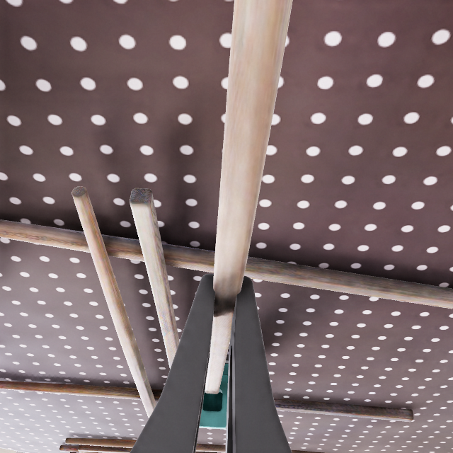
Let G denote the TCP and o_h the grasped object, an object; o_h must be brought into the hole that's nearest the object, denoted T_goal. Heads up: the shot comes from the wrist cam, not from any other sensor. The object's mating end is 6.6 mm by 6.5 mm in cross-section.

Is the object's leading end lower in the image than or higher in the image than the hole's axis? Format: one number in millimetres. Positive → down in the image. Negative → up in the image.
-5.7
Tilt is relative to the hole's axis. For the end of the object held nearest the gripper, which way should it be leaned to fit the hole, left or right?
left
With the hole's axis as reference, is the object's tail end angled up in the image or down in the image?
Up
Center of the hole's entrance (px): (211, 399)
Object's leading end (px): (212, 387)
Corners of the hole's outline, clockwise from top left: (202, 388), (222, 389), (221, 411), (200, 410)
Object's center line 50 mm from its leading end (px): (215, 362)
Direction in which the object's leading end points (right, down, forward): [-0.05, 0.46, 0.88]
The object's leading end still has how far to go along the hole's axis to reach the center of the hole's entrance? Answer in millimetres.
Hard to tell when looking along the axis: roughly 0 to 24 mm. A side view would help.
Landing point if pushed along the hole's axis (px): (212, 387)
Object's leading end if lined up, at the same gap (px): (211, 399)
